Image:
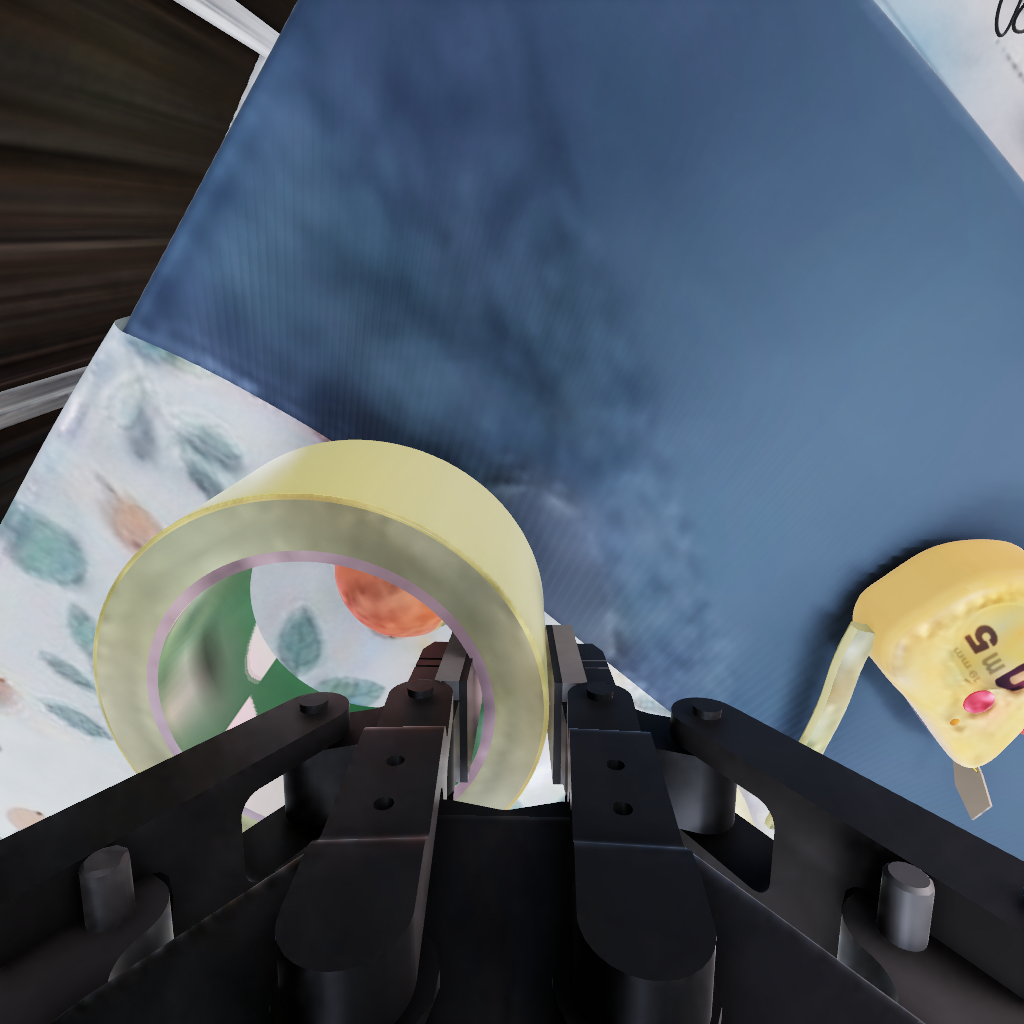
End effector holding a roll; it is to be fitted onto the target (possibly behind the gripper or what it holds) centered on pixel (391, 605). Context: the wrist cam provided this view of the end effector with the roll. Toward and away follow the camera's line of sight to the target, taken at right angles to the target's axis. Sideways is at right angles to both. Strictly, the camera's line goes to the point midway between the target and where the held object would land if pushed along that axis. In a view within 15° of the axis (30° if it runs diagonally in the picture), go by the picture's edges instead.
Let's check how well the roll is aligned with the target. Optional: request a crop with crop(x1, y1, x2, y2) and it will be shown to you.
crop(110, 420, 590, 900)
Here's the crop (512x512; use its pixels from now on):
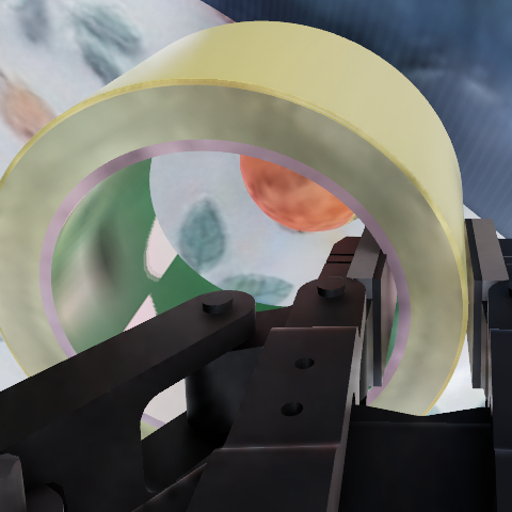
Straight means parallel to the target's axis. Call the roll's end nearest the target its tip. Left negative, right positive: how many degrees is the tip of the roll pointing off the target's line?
2°
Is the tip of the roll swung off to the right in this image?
Yes.
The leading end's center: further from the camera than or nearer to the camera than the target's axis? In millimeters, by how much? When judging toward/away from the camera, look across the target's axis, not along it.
nearer, 2 mm
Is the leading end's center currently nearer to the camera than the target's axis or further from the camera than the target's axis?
nearer
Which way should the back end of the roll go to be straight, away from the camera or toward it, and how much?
Away from the camera, 5 degrees.
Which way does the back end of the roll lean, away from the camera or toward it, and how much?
Toward the camera, 5 degrees.
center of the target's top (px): (300, 197)
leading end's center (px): (280, 199)
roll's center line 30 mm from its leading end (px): (249, 261)
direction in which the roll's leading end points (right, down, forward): [0.02, -0.34, 0.94]
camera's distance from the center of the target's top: 19.2 cm
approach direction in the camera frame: [0.03, -0.43, 0.90]
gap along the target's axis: 6 mm
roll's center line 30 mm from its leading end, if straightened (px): (250, 270)
